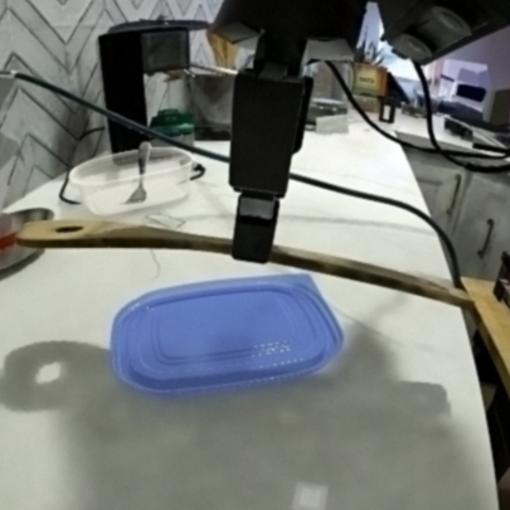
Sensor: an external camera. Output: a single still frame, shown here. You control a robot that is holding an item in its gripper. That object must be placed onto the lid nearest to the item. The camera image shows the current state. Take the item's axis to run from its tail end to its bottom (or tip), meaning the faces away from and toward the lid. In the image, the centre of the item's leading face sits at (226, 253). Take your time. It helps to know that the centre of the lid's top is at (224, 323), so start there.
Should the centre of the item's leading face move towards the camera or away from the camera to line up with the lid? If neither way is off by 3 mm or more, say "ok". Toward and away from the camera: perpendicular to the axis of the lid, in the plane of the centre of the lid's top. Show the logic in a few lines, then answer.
Bottom at (226, 253), lid at (224, 323)
Gap along the axis ≈ 62.5 mm
Pushed straight on, it lands at (228, 336)
Its miss has a component of 13.6 px towards the camera
Scale that way ≈ 0.87 px/mm
Offset = 13.6 / 0.87 = 15.6 mm
Answer: away

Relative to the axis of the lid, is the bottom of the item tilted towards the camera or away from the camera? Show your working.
Bottom at (226, 253)
10 mm back along its center line: (228, 237)
If it were straight, that would be at (225, 238)
The difference has a component of 1.4 px away from the camera
At about 0.71 px/mm, that's 1.4 / 0.71 = 2.0 mm
Its tail end leans asin(2.0 / 10) = 12° that way, so its bottom points towards the camera
Answer: towards

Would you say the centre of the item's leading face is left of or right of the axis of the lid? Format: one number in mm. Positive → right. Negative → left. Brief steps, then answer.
Bottom at (226, 253), lid at (224, 323)
Gap along the axis ≈ 62.5 mm
Pushed straight on, it lands at (228, 336)
Its miss has a component of 4.1 px right
Scale that way ≈ 1.46 px/mm
Offset = 4.1 / 1.46 = 2.8 mm
Answer: 2.8

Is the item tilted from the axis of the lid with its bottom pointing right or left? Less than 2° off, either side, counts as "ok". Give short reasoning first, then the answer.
Bottom at (226, 253)
10 mm back along its center line: (228, 237)
If it were straight, that would be at (225, 238)
The difference has a component of 2.6 px right
At about 1.76 px/mm, that's 2.6 / 1.76 = 1.5 mm
Its tail end leans asin(1.5 / 10) = 9° that way, so its bottom points left
Answer: left

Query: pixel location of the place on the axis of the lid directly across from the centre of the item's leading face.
(221, 242)
